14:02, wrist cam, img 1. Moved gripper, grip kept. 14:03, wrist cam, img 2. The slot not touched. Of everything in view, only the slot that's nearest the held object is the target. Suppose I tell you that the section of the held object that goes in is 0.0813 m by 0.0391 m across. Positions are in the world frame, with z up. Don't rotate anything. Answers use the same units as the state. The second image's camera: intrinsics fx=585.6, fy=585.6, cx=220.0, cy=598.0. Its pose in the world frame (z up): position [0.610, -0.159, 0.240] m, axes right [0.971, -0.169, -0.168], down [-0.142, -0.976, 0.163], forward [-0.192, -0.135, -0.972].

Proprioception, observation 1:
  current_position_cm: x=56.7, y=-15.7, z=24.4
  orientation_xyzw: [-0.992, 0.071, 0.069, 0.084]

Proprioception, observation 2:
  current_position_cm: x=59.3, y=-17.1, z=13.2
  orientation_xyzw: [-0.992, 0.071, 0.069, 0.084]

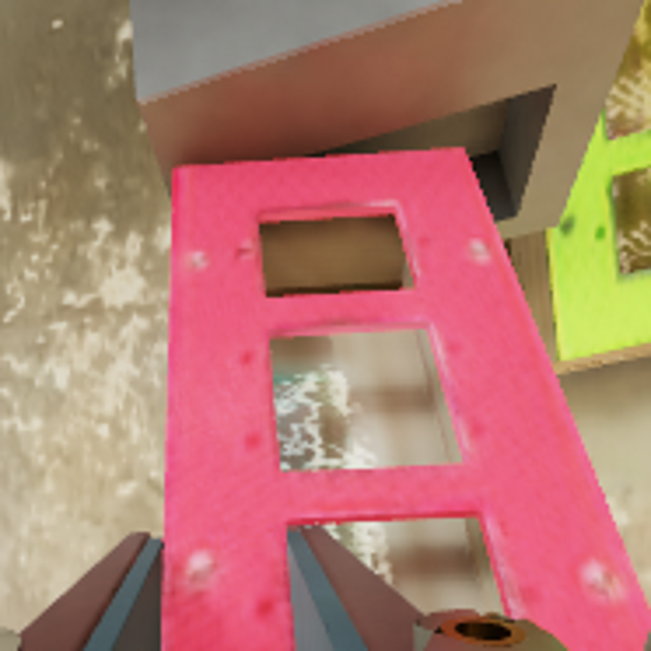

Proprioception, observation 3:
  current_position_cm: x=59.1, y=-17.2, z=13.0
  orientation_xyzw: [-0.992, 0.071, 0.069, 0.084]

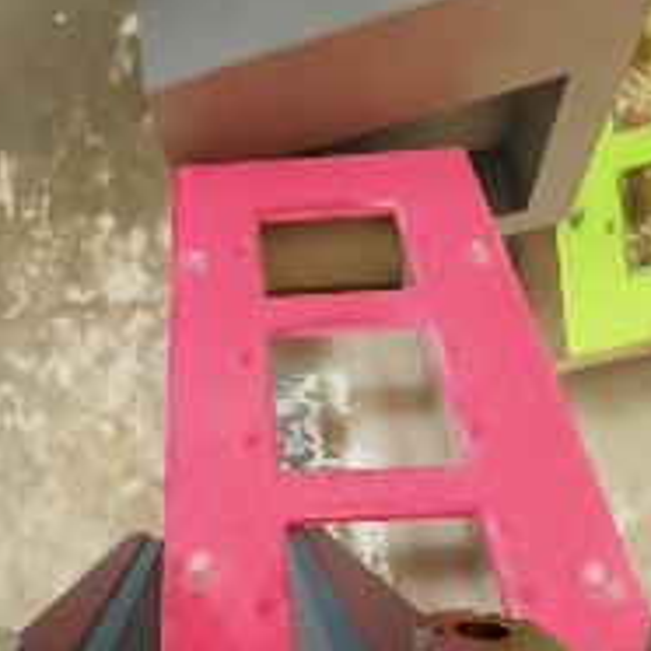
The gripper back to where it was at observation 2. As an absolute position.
x=59.3, y=-17.1, z=13.2
